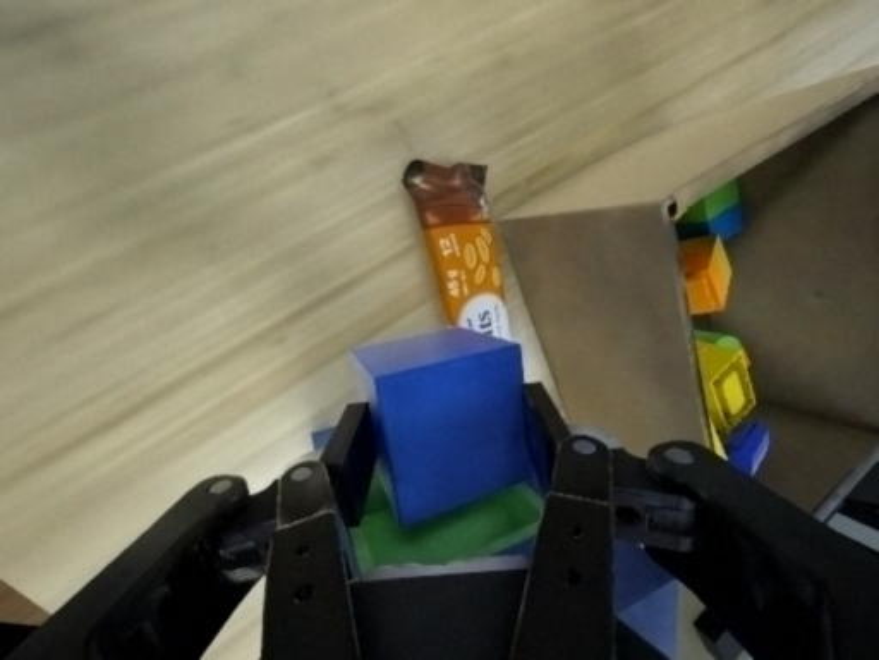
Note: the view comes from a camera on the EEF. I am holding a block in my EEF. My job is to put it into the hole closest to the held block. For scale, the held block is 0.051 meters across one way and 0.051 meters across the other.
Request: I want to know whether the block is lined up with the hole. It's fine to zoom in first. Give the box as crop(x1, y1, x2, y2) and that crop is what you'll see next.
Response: crop(270, 290, 640, 660)
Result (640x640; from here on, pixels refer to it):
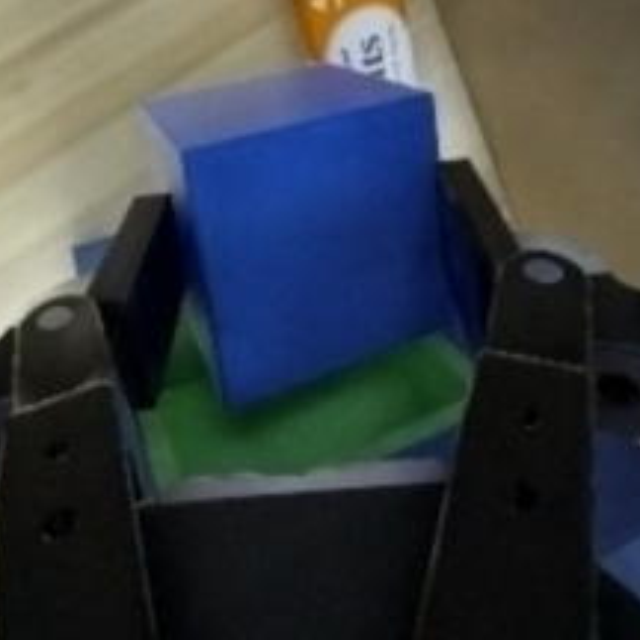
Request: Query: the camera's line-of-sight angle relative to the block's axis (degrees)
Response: 59
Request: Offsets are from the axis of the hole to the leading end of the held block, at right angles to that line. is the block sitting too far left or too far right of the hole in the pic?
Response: too far right
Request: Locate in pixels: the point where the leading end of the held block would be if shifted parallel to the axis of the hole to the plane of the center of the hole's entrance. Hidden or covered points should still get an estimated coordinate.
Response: [304, 321]
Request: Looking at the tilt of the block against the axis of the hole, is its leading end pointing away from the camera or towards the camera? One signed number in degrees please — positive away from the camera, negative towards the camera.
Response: -4
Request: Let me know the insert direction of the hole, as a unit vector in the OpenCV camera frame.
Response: [0.12, 0.96, 0.25]
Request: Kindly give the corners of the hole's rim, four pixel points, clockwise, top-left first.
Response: [136, 333], [344, 260], [477, 392], [194, 523]
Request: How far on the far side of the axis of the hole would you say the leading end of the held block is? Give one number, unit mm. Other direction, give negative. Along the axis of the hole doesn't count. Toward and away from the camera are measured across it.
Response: 12
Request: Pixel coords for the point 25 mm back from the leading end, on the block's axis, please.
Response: [288, 207]
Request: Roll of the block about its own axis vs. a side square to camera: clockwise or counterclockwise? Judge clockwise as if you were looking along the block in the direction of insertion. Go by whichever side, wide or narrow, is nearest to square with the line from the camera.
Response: Counterclockwise
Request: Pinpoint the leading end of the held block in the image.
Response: [302, 308]
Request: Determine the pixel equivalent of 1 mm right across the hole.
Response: 4.6
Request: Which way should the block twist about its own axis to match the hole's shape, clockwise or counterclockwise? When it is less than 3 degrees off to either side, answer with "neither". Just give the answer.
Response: neither
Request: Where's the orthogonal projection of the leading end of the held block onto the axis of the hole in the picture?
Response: [286, 345]
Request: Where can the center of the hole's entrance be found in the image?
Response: [288, 359]
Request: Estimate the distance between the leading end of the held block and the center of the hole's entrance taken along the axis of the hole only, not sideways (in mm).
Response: 4
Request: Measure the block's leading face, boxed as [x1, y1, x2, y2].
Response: [174, 238, 458, 415]
